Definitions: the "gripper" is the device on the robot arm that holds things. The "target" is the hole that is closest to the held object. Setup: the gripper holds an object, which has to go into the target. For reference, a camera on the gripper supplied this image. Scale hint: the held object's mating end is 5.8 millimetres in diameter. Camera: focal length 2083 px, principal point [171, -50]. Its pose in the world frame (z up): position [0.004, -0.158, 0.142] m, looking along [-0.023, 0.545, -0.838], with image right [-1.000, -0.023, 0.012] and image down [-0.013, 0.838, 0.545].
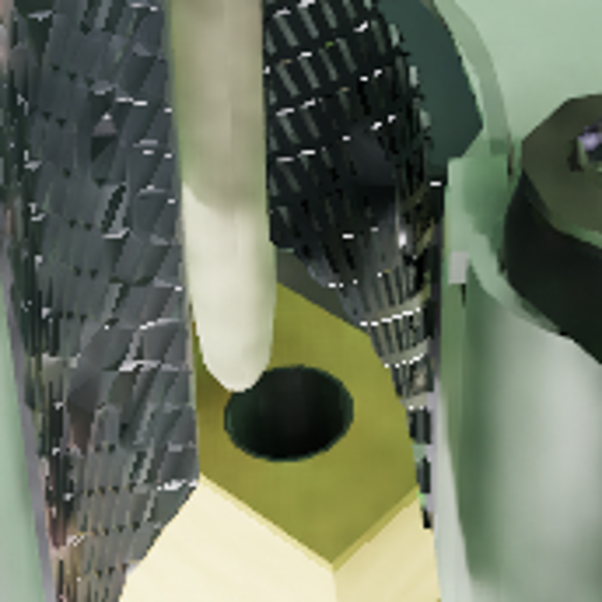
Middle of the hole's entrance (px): [288, 412]
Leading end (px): [238, 380]
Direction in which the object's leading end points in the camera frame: [0.06, 0.86, 0.51]
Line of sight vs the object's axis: 47.9°
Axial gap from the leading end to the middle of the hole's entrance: 0.19 cm
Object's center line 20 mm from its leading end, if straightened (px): [197, 148]
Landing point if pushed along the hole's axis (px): [242, 400]
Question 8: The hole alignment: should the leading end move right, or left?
Right
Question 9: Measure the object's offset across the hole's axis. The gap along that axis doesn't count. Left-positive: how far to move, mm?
-2.9 mm
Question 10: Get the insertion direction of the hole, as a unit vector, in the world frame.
[-0.17, 0.99, 0.00]
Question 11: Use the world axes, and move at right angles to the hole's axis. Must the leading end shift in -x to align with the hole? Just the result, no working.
Yes
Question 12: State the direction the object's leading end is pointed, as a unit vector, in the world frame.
[-0.09, 1.00, 0.05]
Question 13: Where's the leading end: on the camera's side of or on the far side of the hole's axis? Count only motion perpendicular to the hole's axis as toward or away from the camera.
Far side
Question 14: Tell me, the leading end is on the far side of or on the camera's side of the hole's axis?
Far side
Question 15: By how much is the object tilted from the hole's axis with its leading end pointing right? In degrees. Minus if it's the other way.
-4.8
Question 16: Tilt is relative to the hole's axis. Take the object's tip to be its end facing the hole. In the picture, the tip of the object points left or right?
left
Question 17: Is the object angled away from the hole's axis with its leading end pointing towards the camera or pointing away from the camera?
Towards
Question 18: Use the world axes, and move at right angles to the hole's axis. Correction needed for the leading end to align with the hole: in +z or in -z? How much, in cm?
+z, 0.16 cm
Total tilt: 5.3°
